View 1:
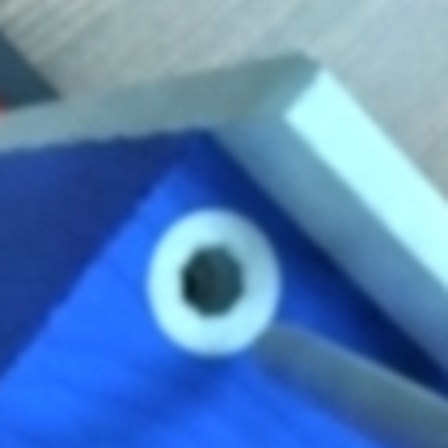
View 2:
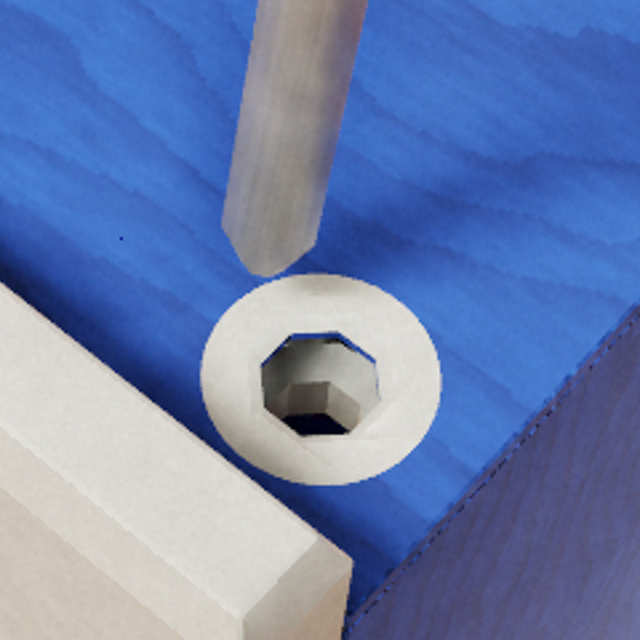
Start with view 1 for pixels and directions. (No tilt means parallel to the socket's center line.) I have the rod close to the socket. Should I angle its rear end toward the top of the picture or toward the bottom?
Top

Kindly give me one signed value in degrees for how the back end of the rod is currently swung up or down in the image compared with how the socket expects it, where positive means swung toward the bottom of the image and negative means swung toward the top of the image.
+8°

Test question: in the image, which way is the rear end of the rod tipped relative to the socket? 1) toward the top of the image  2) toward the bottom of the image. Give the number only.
2

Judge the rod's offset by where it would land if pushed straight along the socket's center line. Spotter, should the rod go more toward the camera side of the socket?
Yes

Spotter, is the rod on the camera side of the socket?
No

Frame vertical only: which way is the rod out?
Toward the bottom

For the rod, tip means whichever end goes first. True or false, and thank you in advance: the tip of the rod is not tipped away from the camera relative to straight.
False

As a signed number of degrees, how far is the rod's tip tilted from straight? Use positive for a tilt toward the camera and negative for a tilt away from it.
-4°
